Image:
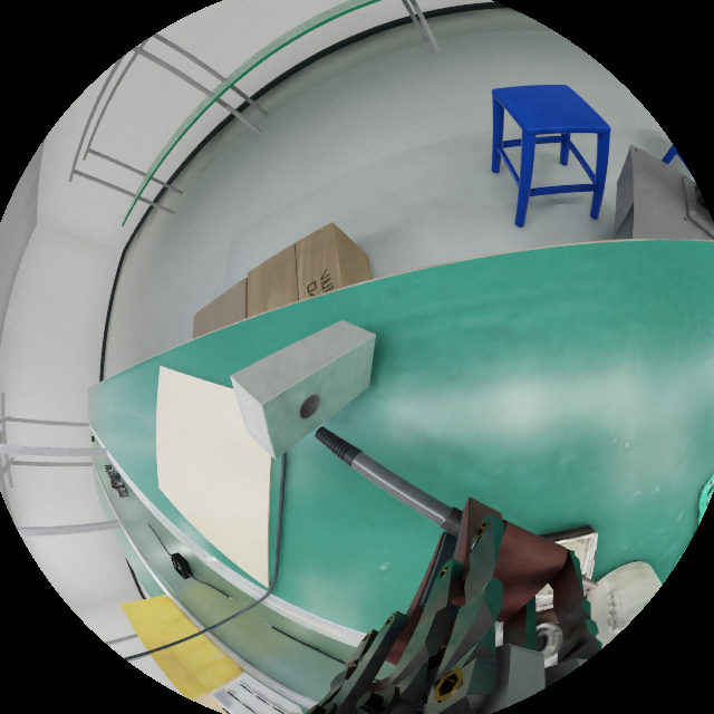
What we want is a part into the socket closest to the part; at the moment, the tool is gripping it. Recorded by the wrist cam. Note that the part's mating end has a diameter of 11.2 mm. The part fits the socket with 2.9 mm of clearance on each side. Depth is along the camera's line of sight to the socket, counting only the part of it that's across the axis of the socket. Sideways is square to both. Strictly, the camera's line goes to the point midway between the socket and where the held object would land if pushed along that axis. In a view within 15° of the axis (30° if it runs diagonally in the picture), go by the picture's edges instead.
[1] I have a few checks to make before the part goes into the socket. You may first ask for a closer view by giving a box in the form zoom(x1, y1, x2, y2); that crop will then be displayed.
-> zoom(270, 370, 390, 490)
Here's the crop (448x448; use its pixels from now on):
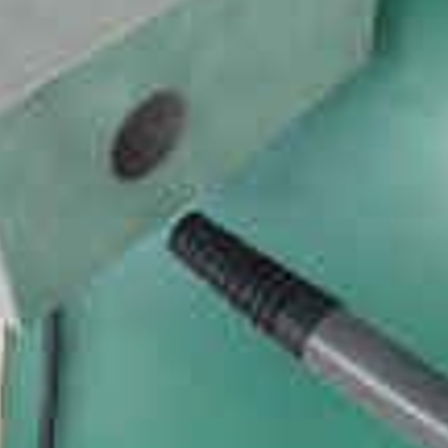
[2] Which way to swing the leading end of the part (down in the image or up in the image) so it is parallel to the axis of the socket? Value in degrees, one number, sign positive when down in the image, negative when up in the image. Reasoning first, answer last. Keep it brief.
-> Leading end at [181, 229]
50 mm back along its center line: [423, 403]
If it were straight, that would be at [426, 400]
The difference has a component of 3.2 px down in the image
At about 6.68 px/mm, that's 3.2 / 6.68 = 0.5 mm
Its rear end leans asin(0.5 / 50) = 1° that way, so its leading end points up in the image
=> 1
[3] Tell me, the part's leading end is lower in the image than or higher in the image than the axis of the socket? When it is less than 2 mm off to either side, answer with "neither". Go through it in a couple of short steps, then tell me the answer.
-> Leading end at [181, 229], socket at [149, 137]
Gap along the axis ≈ 14.2 mm
Pushed straight in, it lands at [123, 185]
Its miss has a component of 53.8 px down in the image
Scale that way ≈ 5.7 px/mm
Offset = 53.8 / 5.7 = 9.4 mm
=> Lower
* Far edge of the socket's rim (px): [168, 153]
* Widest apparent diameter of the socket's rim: 100 px
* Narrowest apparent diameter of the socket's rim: 53 px
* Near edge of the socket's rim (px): [127, 119]
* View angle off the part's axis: 62°
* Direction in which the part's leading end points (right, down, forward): [-0.77, -0.40, 0.49]
